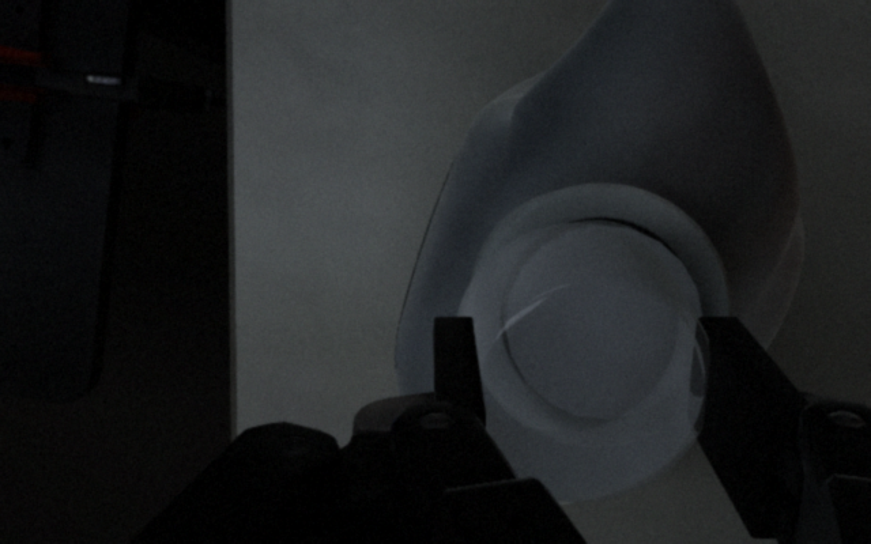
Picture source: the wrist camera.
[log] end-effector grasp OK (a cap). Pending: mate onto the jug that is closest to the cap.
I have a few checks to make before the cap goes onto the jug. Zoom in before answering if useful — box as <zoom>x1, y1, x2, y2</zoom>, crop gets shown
<zoom>330, 4, 870, 544</zoom>
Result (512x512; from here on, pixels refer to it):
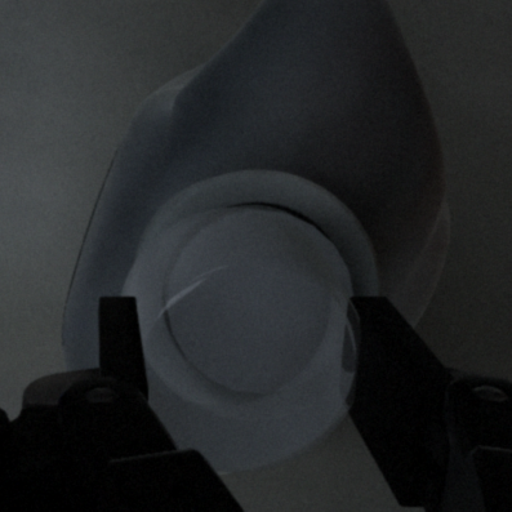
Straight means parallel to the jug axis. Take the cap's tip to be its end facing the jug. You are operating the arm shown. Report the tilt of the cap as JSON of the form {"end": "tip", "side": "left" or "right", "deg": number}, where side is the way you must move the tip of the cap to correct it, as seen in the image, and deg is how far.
{"end": "tip", "side": "right", "deg": 6}
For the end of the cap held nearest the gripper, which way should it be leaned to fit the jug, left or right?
left
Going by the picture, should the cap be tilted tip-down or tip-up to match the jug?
tip-down
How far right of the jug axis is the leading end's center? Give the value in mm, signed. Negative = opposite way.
-7
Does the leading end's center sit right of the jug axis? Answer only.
no
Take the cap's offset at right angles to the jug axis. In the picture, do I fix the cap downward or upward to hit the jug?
Fix it upward in the picture.
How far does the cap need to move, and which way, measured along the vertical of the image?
1 mm toward the top
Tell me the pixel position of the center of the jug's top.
[260, 302]
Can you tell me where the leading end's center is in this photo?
[227, 312]
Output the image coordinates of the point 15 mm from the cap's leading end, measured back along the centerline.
[238, 343]
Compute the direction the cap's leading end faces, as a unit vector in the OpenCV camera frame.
[-0.02, -0.34, 0.94]
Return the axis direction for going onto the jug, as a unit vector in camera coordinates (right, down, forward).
[0.09, -0.07, 0.99]
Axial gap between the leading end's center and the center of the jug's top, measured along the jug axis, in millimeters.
Hard to tell from nearly end-on: roughly 0 to 11 mm. A look from the side would settle it.
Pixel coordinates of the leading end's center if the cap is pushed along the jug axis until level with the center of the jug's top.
[225, 307]
